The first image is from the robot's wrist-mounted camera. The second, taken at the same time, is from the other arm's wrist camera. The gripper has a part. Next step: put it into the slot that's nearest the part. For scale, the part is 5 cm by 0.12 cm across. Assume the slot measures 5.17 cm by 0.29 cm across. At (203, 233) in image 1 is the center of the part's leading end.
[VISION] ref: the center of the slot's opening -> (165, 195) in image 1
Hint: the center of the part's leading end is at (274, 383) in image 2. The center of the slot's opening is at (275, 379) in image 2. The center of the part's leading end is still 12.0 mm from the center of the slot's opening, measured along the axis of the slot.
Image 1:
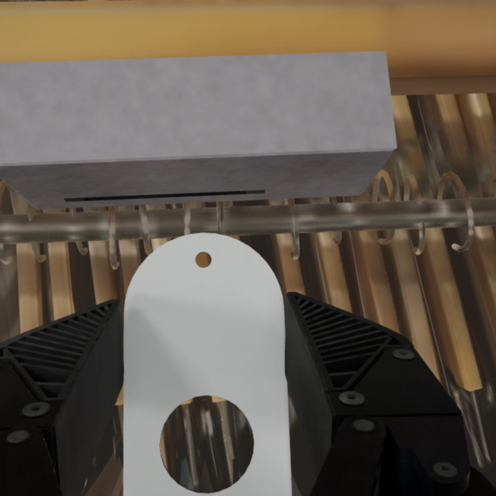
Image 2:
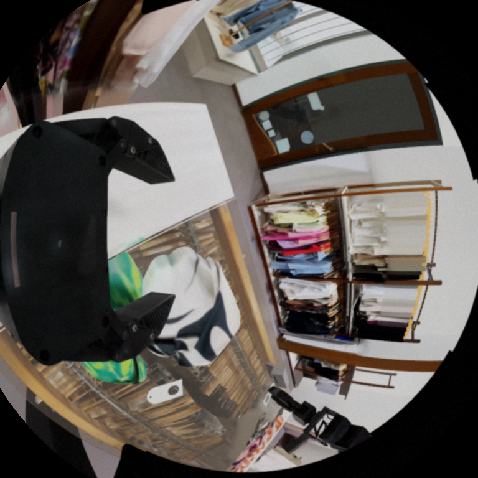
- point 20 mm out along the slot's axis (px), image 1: (167, 257)
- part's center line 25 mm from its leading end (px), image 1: (204, 311)
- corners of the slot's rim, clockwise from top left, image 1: (82, 198), (246, 191), (246, 193), (84, 200)
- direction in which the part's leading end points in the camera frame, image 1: [-0.03, -0.99, 0.17]
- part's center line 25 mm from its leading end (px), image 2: (271, 389)
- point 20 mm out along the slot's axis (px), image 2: (273, 384)
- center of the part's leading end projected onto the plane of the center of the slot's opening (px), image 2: (275, 380)
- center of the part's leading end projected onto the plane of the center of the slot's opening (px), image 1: (201, 197)
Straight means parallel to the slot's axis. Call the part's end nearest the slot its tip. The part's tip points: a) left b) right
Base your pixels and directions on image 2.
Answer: b
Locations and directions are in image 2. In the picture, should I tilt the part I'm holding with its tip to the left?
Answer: Yes
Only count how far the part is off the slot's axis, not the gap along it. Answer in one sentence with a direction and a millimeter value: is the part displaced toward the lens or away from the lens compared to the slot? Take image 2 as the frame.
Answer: It is displaced 11.6 mm away from the lens.
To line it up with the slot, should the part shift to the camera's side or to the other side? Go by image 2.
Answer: the camera's side
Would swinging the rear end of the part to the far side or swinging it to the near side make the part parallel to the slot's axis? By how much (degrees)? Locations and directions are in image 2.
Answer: 0°
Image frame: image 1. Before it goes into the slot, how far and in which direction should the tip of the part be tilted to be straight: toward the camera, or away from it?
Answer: 3° away from the camera
